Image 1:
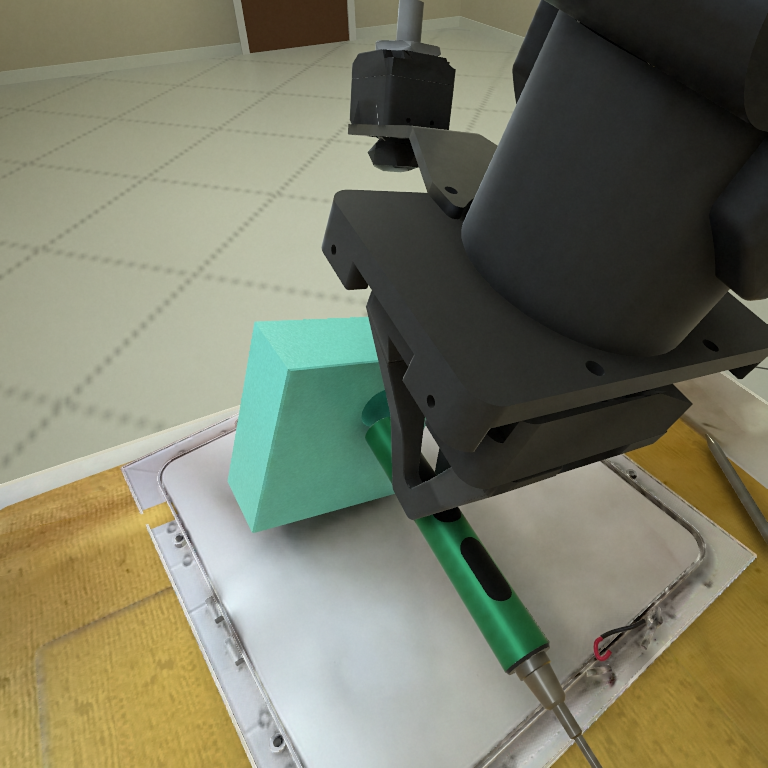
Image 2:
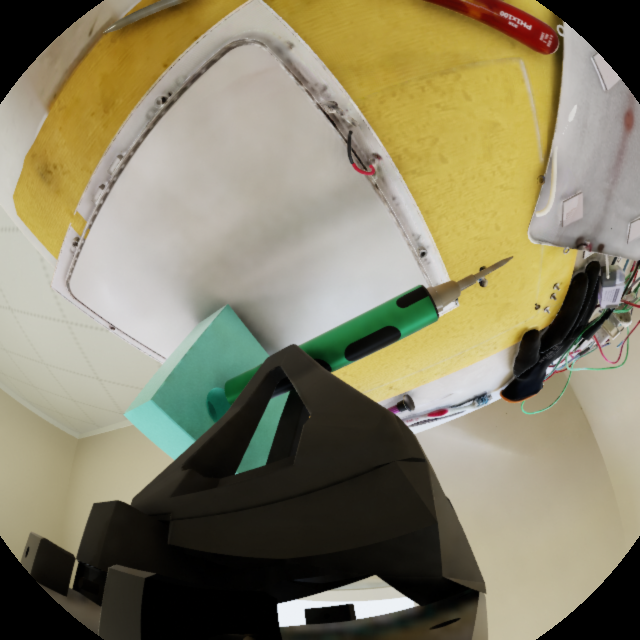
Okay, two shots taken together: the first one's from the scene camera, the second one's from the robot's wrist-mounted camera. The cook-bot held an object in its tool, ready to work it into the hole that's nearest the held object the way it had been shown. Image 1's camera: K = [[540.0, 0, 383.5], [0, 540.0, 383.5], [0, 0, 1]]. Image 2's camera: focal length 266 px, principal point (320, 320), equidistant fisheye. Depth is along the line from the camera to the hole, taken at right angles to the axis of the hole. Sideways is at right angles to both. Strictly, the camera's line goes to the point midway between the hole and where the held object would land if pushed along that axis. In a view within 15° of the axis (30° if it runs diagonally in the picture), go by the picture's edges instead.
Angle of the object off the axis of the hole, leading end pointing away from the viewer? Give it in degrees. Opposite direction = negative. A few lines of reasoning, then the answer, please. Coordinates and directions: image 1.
Leading end at (382, 429)
50 mm back along its center line: (447, 532)
If it were straight, that would be at (456, 522)
The difference has a component of 2.8 px away from the viewer
At about 1.14 px/mm, that's 2.8 / 1.14 = 2.5 mm
Its rear end leans asin(2.5 / 50) = 3° that way, so its leading end points toward the viewer
Final answer: -3
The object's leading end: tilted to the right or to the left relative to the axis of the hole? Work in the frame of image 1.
right
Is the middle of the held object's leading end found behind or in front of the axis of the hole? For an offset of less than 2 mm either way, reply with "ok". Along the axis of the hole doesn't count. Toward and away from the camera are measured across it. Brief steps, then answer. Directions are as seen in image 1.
Image 1: leading end at (382, 429), hole at (382, 408)
Image 2: leading end at (234, 395), hole at (222, 407)
Let g be the gap along the axis, d the offset away from image 1's camera, and s the offset to the right in image 1
s ≈ -5.5 mm
In image 1 it looks 6.4 mm out along the axis: 0.8 g + 0.59 d + 0.01 s = 6.4
In image 2 it looks -3.2 mm across the axis (down is positive): -0.97 d - 0.23 s = -3.2
Solving: g = 4.7 mm, d = 4.6 mm
Final answer: behind
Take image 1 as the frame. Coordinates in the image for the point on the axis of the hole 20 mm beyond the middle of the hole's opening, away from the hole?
(409, 440)
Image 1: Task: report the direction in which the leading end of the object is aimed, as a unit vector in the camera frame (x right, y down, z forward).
[-0.46, -0.67, 0.58]
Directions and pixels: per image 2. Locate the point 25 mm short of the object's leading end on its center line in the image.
(277, 376)
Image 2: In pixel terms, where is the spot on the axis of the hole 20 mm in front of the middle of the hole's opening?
(252, 395)
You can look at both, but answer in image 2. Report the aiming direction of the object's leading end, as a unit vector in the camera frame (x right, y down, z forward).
[-0.87, 0.45, 0.22]
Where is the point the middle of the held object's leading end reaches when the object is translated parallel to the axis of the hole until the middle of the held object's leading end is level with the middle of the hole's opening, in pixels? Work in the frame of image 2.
(228, 397)
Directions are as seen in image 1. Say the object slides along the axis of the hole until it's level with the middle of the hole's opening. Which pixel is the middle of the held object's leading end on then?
(376, 421)
